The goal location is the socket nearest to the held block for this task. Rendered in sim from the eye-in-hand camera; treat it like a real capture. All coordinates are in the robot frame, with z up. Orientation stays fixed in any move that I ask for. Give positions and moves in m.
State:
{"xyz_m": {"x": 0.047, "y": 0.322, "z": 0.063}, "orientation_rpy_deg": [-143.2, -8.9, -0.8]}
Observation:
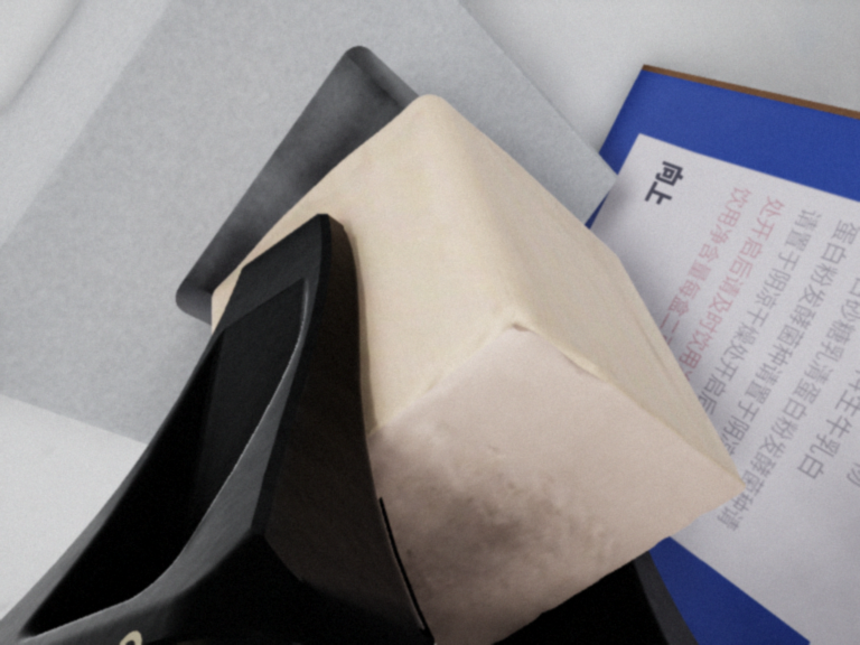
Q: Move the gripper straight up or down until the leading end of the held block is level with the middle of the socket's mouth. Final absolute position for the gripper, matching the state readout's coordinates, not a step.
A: {"x": 0.047, "y": 0.322, "z": 0.049}
